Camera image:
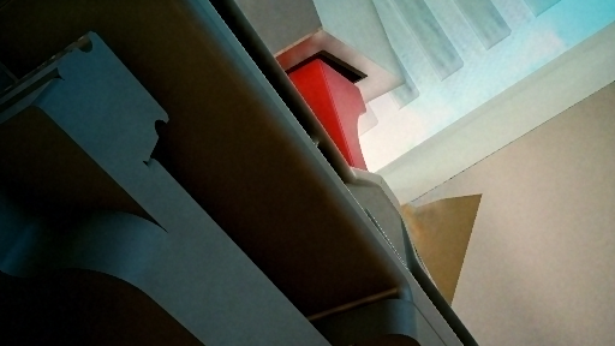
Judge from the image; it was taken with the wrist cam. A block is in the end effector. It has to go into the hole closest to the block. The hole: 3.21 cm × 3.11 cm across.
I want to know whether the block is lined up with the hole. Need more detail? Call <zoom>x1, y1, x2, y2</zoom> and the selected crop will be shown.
<zoom>130, 0, 360, 230</zoom>
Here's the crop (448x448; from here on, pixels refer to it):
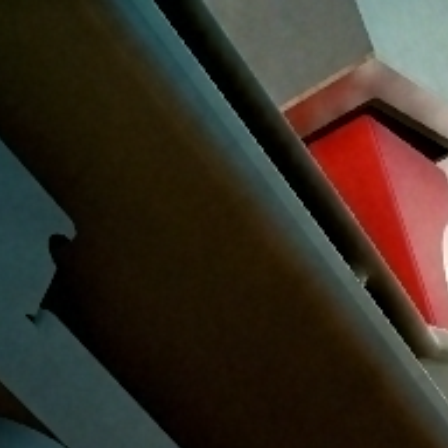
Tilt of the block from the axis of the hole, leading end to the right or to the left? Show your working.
Leading end at [328, 184]
10 mm back along its center line: [345, 239]
If it were straight, that would be at [348, 241]
The difference has a component of 3.0 px to the left
At about 6.35 px/mm, that's 3.0 / 6.35 = 0.5 mm
Its tail end leans asin(0.5 / 10) = 3° that way, so its leading end points to the right
Final answer: Right
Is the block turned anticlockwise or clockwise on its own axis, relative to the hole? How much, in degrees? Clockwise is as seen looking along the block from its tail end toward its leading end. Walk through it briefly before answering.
Across its leading end, its midline runs from [253, 224] to [409, 142]
Matched to the hole, that would run from [254, 224] to [408, 141]
So it's rolled about 1° clockwise
Final answer: Clockwise, 1 deg
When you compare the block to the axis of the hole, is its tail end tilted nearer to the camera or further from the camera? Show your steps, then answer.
If it were straight, the block would be seen about 69° from end-on
It's seen about 63° from end-on
Its tail end leans 69 - 63 = 6° nearer to the camera, so its leading end points further from the camera
Final answer: Nearer
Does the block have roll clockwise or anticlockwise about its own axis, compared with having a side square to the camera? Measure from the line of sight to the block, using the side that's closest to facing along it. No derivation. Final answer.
Anticlockwise
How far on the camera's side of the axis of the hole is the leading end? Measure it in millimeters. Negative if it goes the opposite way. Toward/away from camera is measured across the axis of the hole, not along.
1.9
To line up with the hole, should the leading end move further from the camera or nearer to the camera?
Further
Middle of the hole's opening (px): [330, 176]
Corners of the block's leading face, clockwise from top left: [202, 200], [365, 110], [446, 170], [298, 245]
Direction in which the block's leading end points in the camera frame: [-0.26, -0.91, 0.33]
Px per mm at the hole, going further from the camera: 2.3
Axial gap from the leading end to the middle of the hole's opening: 2.0 mm
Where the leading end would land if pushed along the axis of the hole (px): [324, 173]
